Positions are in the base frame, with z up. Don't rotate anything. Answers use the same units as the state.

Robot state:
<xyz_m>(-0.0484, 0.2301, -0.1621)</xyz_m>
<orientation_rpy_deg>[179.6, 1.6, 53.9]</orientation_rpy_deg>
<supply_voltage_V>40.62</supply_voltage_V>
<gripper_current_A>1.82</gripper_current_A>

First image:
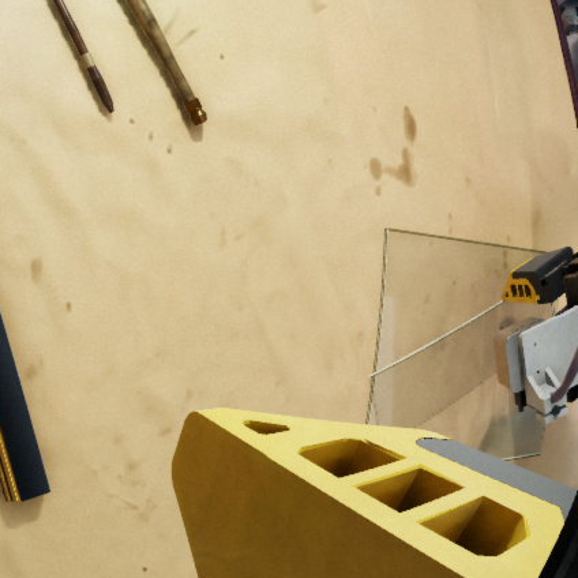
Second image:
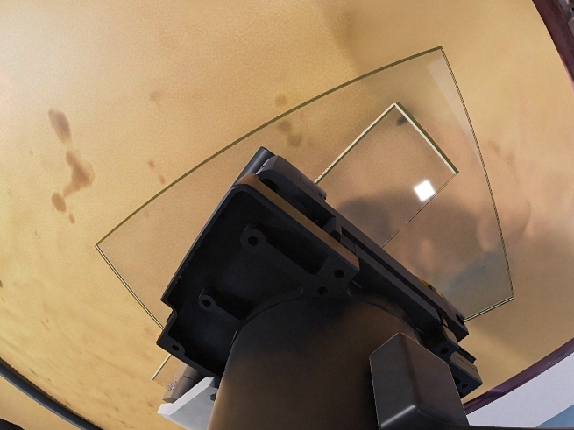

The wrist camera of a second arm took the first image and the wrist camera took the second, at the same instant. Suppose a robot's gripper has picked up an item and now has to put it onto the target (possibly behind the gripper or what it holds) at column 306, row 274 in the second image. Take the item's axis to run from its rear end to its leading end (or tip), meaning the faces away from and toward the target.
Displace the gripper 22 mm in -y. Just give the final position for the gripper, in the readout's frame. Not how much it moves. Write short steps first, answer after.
Now at (-0.0484, 0.2301, -0.1621)
Move by (0.0000, -0.0220, 0.0000)
x: -0.0484 + 0.0000 = -0.0484
y: 0.2301 - 0.0220 = 0.2081
z: -0.1621 + 0.0000 = -0.1621
=> (-0.0484, 0.2081, -0.1621)
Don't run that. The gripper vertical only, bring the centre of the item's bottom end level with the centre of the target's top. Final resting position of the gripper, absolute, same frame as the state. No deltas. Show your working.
Now at (-0.0484, 0.2301, -0.1621)
Move by (0.0000, 0.0000, -0.0174)
x: -0.0484 + 0.0000 = -0.0484
y: 0.2301 + 0.0000 = 0.2301
z: -0.1621 - 0.0174 = -0.1795
=> (-0.0484, 0.2301, -0.1795)
